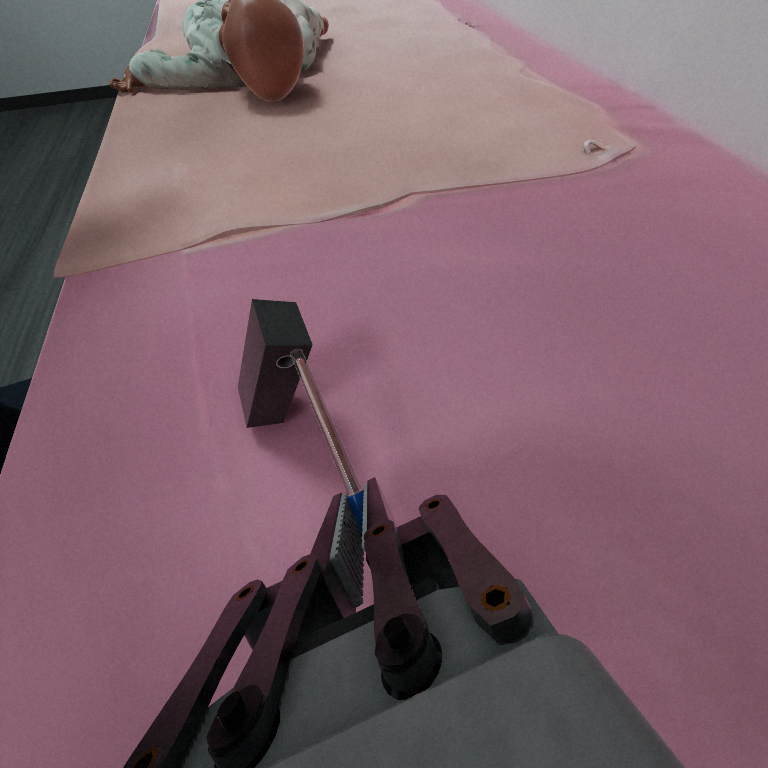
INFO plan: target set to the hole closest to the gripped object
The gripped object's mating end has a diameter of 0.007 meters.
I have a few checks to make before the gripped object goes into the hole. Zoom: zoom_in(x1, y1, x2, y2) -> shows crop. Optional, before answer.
zoom_in(240, 290, 340, 390)
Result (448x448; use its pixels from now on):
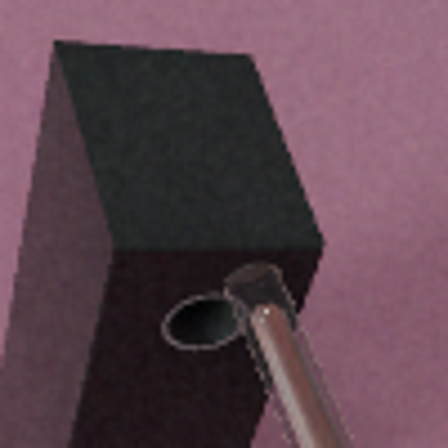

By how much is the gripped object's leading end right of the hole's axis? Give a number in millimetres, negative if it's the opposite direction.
7.0
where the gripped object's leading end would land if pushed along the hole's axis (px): (244, 259)
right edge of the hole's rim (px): (243, 311)
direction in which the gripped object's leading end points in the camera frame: [-0.42, -0.89, 0.18]

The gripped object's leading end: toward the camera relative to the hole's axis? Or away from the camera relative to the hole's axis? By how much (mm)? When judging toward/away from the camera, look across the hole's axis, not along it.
toward, 10.0 mm

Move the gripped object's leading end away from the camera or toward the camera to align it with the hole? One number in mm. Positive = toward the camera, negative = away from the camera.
-10.0
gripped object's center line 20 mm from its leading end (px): (309, 415)

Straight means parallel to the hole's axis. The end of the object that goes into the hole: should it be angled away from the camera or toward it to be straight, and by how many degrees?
Away from the camera, 17°

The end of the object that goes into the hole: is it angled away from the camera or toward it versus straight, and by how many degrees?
Toward the camera, 17°
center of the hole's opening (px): (206, 322)
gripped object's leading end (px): (249, 273)

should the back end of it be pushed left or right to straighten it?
left

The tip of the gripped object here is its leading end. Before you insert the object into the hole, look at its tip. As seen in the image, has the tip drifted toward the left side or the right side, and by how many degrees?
The left side, 4 degrees
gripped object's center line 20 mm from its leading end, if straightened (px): (293, 399)
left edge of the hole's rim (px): (168, 333)
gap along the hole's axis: 2.3 mm
